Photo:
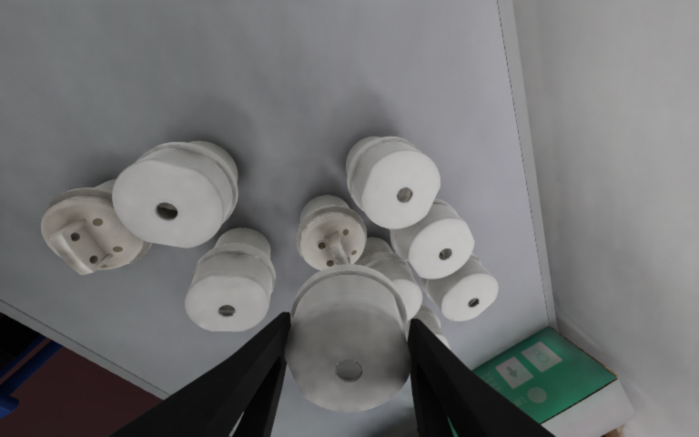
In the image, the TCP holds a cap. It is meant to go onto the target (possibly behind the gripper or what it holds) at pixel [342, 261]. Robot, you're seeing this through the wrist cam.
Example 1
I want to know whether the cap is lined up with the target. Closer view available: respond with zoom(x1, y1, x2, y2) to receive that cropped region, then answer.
zoom(230, 187, 480, 437)
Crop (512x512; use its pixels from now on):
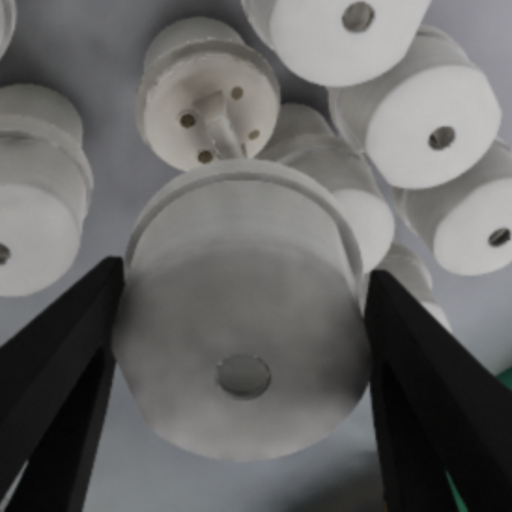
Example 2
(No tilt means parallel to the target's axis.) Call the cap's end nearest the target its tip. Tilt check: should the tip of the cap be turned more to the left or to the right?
left
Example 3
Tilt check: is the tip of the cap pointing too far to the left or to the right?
right
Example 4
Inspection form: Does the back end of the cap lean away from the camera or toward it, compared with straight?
The back end leans 15° toward the camera.
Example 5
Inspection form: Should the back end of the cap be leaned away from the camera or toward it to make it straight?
The back end should be leaned 15° away from the camera.
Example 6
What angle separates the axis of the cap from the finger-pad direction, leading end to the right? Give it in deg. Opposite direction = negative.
-1
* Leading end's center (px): (243, 264)
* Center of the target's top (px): (230, 153)
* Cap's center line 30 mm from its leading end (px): (242, 372)
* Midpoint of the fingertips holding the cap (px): (245, 288)
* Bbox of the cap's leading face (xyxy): [128, 158, 358, 359]
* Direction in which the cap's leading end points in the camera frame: [0.00, -0.24, 0.97]
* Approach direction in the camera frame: [-0.20, -0.44, 0.88]
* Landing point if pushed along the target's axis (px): (215, 155)
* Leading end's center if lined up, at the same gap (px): (262, 261)
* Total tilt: 17°
